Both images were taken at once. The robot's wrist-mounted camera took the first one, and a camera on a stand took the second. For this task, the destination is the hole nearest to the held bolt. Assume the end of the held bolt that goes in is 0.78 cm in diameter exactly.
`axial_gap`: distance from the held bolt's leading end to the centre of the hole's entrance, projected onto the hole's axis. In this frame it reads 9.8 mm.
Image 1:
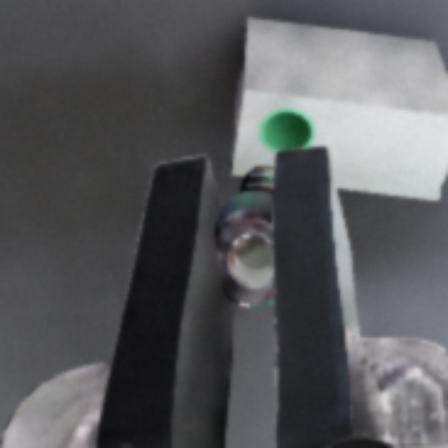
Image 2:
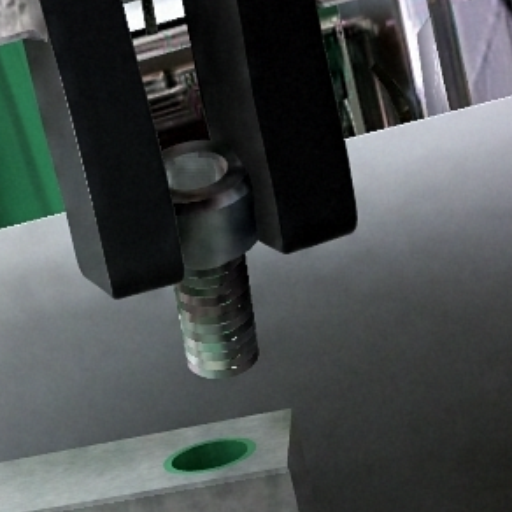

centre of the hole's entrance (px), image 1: [287, 131]
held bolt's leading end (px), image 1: [264, 189]
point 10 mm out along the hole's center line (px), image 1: [288, 174]
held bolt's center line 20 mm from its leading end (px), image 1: [255, 246]
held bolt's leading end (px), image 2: [222, 355]
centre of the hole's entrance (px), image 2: [209, 455]
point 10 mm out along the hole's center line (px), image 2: [188, 370]
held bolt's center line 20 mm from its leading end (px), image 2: [198, 205]
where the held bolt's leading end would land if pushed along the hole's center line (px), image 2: [242, 437]
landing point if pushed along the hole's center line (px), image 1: [265, 147]

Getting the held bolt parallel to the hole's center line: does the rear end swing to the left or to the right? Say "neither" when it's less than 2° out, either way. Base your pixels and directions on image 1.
right

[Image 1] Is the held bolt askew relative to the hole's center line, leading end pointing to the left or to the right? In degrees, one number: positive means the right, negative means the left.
3

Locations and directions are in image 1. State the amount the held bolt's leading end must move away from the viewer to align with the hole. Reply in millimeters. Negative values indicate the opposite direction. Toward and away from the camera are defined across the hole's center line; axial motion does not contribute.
-3.4

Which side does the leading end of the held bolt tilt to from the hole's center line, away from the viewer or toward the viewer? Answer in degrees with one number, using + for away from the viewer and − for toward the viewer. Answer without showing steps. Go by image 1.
23

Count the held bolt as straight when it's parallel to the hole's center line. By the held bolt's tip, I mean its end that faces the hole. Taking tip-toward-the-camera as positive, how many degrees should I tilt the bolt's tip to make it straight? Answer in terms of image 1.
23 degrees

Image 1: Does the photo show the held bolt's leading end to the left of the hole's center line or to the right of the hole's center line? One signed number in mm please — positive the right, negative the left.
-3.9

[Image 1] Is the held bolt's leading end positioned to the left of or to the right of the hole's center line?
left

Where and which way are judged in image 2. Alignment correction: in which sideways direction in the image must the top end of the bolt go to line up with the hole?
Left

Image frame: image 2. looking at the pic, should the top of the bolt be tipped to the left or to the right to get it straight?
left
